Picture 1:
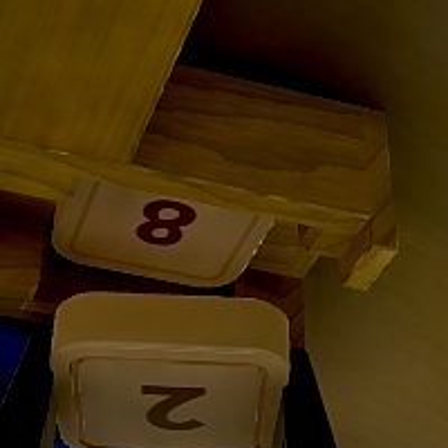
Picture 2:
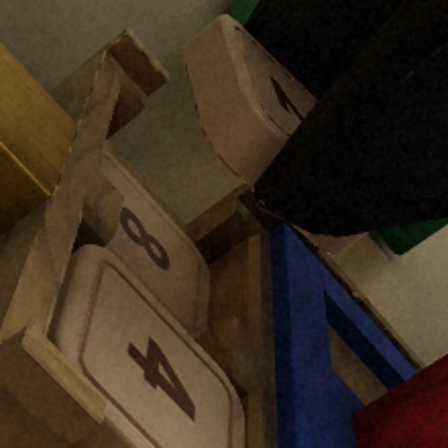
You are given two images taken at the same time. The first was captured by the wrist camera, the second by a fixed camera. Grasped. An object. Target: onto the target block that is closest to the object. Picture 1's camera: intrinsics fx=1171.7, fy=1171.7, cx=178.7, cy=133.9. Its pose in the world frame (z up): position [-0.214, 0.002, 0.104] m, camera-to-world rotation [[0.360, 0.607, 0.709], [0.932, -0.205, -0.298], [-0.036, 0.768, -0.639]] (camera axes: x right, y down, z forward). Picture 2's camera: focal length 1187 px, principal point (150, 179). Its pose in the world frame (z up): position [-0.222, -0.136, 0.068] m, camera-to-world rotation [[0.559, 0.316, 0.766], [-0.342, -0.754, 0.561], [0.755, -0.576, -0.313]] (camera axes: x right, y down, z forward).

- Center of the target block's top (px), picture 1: (165, 224)
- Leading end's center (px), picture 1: (172, 355)
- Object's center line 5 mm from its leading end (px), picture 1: (170, 390)
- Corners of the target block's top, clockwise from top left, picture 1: (88, 140), (300, 186), (230, 295), (42, 259)
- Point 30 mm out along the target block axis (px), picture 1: (154, 429)
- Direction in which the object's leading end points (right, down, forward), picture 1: [0.04, -0.75, 0.66]
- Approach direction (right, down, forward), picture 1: [0.04, -0.77, 0.64]
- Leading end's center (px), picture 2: (257, 149)
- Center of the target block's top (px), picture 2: (145, 239)
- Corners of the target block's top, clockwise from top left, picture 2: (89, 127), (213, 262), (208, 364), (62, 210)
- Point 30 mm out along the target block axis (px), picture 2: (319, 109)
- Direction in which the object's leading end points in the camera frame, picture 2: [-0.73, 0.59, 0.34]
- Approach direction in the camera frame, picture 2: [-0.76, 0.58, 0.31]
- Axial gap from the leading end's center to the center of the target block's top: 19.8 mm
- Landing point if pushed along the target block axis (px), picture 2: (145, 233)
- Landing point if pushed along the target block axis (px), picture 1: (177, 226)

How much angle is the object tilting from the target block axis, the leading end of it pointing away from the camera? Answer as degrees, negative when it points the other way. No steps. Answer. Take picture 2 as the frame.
1.4

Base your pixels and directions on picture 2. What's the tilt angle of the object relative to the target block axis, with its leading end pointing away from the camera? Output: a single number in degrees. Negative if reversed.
1.4

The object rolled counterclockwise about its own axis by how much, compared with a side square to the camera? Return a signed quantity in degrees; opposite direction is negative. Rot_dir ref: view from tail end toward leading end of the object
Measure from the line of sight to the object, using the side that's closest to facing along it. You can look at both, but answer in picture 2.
34.0

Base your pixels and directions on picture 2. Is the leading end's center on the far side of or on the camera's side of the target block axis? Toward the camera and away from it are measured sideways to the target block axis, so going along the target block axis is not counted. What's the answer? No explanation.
Far side

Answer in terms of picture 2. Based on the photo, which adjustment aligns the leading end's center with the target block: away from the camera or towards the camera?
Towards

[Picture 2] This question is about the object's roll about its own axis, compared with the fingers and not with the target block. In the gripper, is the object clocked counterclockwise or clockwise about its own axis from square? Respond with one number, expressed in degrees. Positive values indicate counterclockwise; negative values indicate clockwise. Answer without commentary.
2.2

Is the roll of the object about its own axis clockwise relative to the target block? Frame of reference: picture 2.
No

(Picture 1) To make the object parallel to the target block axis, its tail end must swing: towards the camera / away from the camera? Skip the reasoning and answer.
Away
